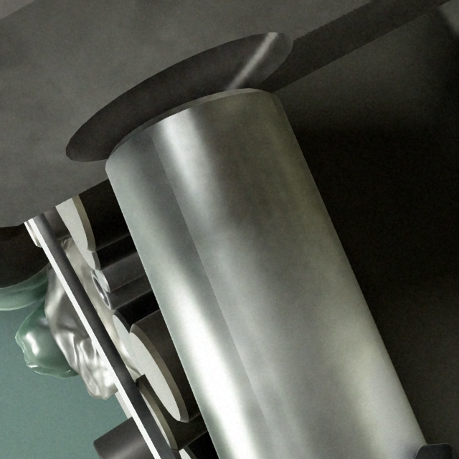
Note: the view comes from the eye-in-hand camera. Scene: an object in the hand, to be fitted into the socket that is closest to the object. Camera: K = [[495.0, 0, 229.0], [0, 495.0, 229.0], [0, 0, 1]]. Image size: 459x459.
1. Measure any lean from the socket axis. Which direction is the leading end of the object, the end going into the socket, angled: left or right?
right

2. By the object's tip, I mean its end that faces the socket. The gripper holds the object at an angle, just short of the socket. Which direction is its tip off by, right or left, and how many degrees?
Right, 4.4 degrees

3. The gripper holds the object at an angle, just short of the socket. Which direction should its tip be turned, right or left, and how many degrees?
Left, 4.4 degrees

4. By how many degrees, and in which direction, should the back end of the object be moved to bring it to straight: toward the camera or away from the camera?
6.1°, away from the camera

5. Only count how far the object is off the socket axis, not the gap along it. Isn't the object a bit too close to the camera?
No
